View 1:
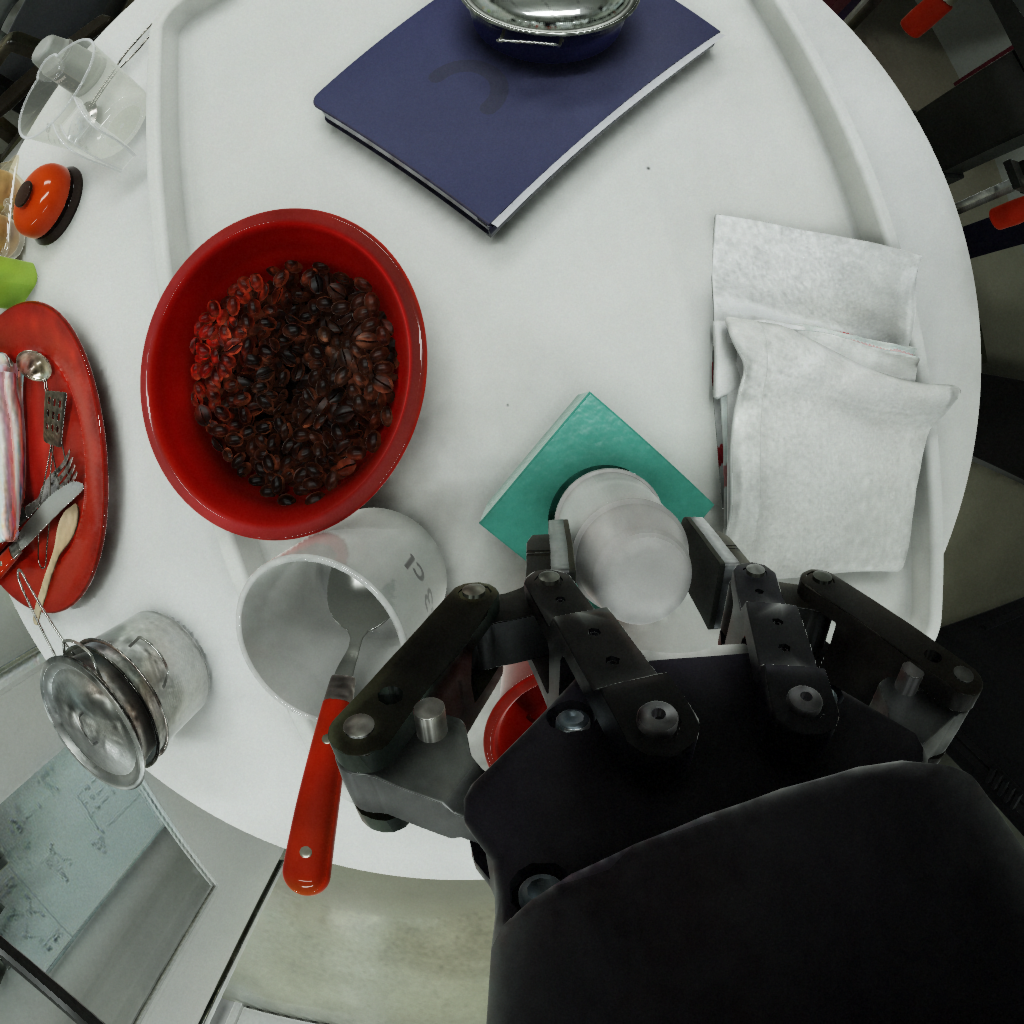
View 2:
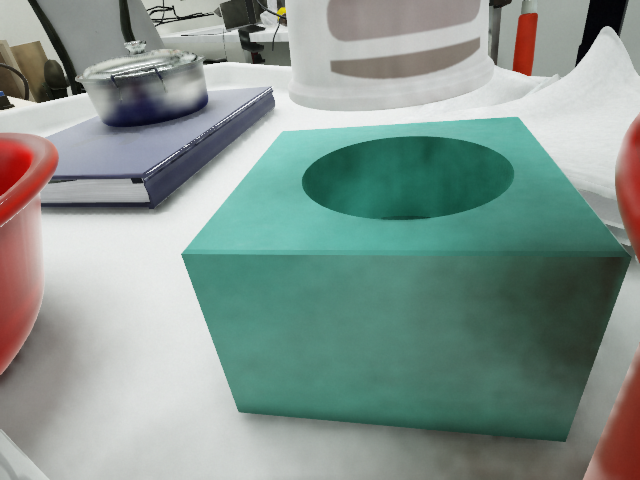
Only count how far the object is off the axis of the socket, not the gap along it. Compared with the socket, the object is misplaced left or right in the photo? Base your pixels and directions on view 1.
Left
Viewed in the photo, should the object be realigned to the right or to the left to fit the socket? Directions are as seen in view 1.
Right
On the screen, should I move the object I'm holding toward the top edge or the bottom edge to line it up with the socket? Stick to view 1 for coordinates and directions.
bottom
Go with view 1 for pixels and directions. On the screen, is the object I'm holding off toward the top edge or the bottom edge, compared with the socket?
top
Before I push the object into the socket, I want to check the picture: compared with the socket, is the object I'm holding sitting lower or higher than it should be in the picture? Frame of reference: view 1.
higher
